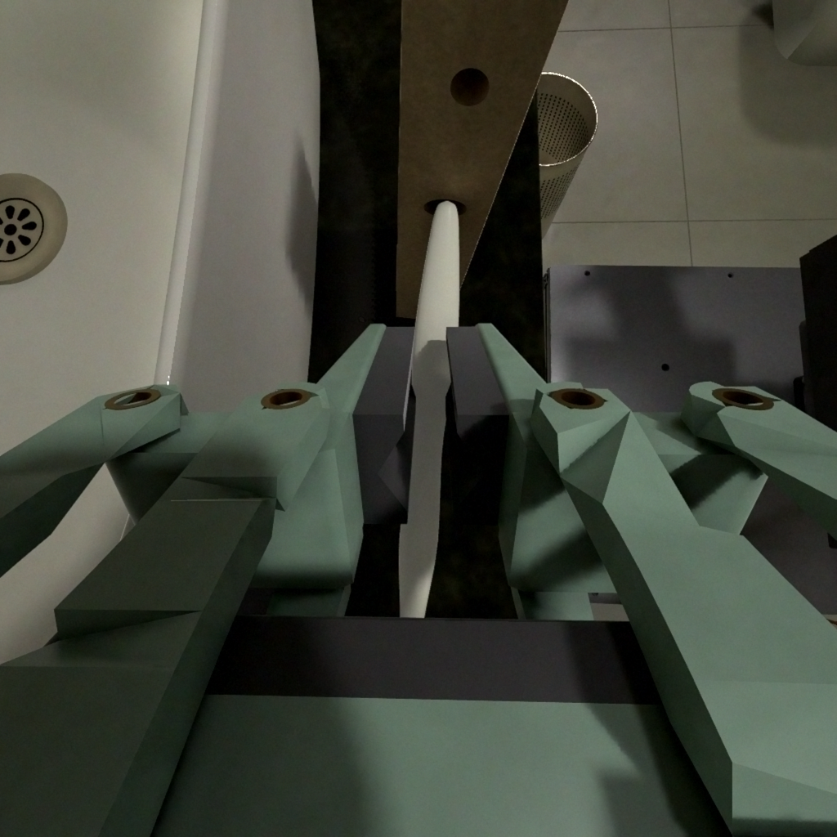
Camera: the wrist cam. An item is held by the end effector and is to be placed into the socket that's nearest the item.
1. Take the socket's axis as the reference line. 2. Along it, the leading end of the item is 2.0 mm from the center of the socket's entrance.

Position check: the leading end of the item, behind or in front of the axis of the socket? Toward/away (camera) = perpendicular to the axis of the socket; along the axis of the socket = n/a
in front

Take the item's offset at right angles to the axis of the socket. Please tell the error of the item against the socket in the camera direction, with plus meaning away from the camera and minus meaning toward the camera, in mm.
-6 mm

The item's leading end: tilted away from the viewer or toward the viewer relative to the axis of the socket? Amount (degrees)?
4 degrees away

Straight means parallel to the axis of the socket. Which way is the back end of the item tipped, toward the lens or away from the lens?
Toward the lens

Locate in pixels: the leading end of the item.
(447, 202)

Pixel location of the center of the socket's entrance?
(445, 208)

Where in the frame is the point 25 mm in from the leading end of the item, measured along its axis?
(441, 274)

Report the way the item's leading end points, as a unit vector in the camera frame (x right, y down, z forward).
[0.09, -0.98, 0.20]

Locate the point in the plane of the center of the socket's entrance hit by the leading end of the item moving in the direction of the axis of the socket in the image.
(447, 196)
